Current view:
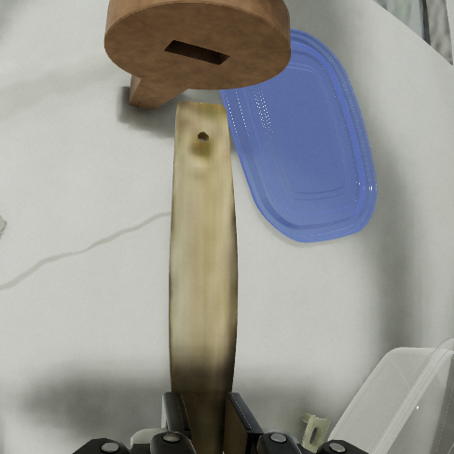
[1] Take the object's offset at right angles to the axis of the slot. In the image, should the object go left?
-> Yes
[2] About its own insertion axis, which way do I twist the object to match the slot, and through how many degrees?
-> Clockwise, through 17 degrees.
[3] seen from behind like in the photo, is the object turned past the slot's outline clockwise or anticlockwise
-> anticlockwise
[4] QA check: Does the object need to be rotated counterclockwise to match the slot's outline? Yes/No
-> No
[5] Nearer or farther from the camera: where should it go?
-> nearer
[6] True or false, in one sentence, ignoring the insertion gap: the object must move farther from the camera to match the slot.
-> False, it must not move farther from the camera.
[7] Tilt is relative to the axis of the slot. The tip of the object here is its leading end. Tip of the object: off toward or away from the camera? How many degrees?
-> Away, 11°
